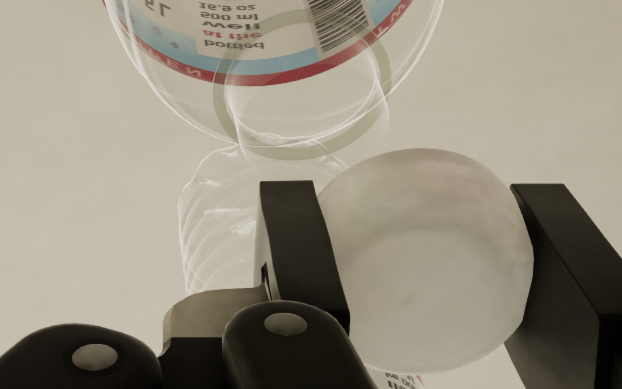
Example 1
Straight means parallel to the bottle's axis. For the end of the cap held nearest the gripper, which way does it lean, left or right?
left
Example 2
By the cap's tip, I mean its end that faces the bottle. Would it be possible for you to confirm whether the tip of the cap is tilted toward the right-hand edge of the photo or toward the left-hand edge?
It is tilted toward the right-hand edge.
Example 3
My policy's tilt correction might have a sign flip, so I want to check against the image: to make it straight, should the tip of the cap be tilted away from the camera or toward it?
The tip should be tilted toward the camera.
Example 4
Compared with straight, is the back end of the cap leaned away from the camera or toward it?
Toward the camera
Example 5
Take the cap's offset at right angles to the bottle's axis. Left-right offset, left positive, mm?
-7.7 mm
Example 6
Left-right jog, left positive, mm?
7.7 mm
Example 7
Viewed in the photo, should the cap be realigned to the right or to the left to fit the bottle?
Left
